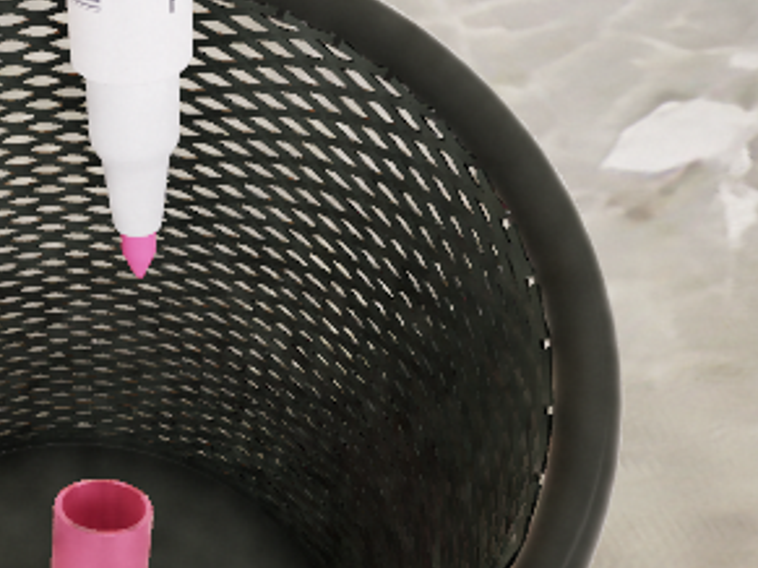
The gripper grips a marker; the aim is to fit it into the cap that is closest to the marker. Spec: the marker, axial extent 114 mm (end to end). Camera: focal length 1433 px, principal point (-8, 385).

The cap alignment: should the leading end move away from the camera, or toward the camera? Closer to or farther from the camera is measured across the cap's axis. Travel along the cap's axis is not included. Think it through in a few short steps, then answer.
Leading end at (139, 275), cap at (103, 506)
Gap along the axis ≈ 27.5 mm
Pushed straight in, it lands at (122, 500)
Its miss has a component of 7.5 px away from the camera
Scale that way ≈ 5.25 px/mm
Offset = 7.5 / 5.25 = 1.4 mm
Answer: toward
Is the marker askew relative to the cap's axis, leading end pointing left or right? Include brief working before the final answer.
Leading end at (139, 275)
20 mm back along its center line: (133, 97)
If it were straight, that would be at (154, 81)
The difference has a component of 20.4 px left
At about 10.9 px/mm, that's 20.4 / 10.9 = 1.9 mm
Its rear end leans asin(1.9 / 20) = 5° that way, so its leading end points right
Answer: right
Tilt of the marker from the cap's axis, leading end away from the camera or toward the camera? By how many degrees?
away, 11°
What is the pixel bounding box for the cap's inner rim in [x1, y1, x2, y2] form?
[61, 482, 146, 531]
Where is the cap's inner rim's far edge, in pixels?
(105, 482)
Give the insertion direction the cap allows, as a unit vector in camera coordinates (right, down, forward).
[-0.02, 0.86, 0.51]
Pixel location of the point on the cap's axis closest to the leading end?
(119, 279)
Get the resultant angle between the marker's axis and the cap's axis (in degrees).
12°
